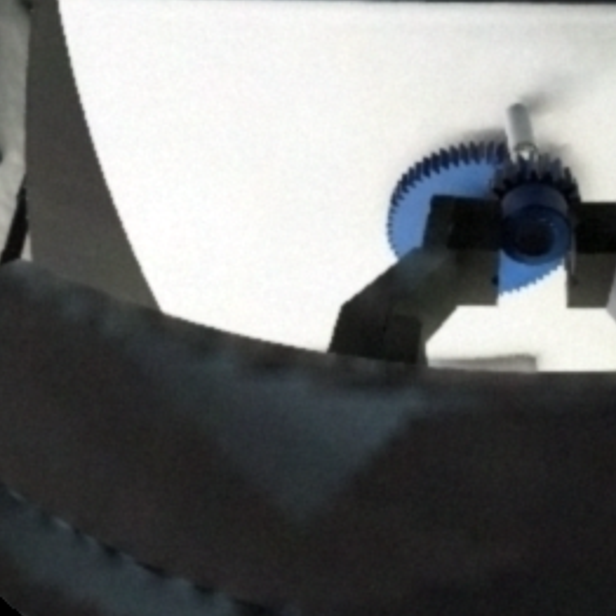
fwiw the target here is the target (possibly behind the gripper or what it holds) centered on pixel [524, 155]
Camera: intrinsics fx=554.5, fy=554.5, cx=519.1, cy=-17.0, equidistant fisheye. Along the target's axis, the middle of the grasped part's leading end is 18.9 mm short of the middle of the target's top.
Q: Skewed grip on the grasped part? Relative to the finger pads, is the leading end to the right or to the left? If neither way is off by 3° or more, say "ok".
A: ok
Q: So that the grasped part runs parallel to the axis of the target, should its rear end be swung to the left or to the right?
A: right
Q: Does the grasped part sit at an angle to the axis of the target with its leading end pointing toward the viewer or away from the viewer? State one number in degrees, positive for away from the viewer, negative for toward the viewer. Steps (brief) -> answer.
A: If it were straight, the grasped part would be seen about 39° from end-on
It's seen about 27° from end-on
Its rear end leans 39 - 27 = 12° toward the viewer, so its leading end points away from the viewer
So: 12
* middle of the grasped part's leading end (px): (532, 192)
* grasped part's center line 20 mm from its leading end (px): (535, 235)
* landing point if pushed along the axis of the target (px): (523, 148)
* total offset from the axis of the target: 2.1 mm
